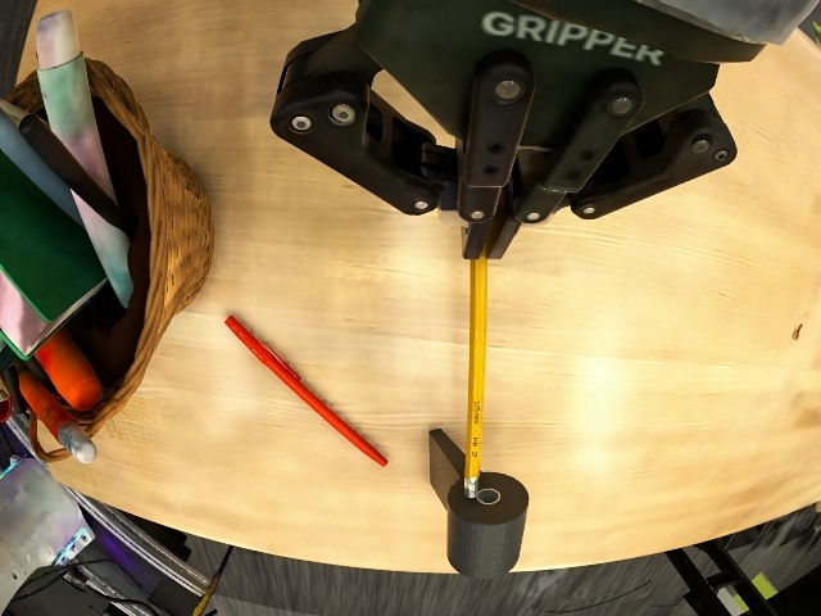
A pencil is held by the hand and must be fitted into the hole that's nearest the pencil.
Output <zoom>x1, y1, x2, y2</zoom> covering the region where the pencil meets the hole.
<zoom>400, 400, 530, 530</zoom>
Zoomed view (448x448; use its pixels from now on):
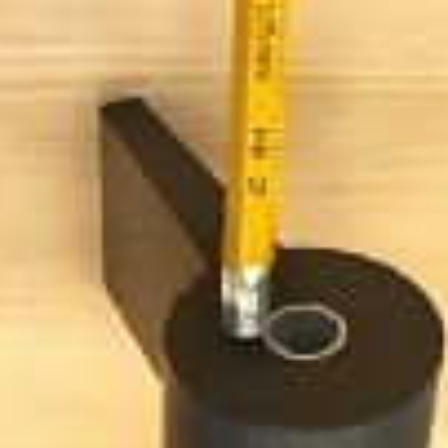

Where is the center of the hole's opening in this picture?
(304, 330)

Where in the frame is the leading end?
(244, 322)

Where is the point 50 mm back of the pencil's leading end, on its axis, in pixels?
(259, 53)

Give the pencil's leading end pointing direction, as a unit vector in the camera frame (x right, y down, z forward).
[0.02, 0.98, 0.22]

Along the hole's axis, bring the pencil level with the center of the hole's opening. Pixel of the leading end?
(244, 330)

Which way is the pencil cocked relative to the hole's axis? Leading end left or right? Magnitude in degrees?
Left, 1°

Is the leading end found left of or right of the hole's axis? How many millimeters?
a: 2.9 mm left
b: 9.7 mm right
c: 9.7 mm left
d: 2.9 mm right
c

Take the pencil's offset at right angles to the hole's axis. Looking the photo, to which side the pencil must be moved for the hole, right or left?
Right

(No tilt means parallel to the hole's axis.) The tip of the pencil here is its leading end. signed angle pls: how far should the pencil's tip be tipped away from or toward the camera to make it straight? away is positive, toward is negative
+2°

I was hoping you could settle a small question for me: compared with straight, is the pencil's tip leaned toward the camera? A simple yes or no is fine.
Yes
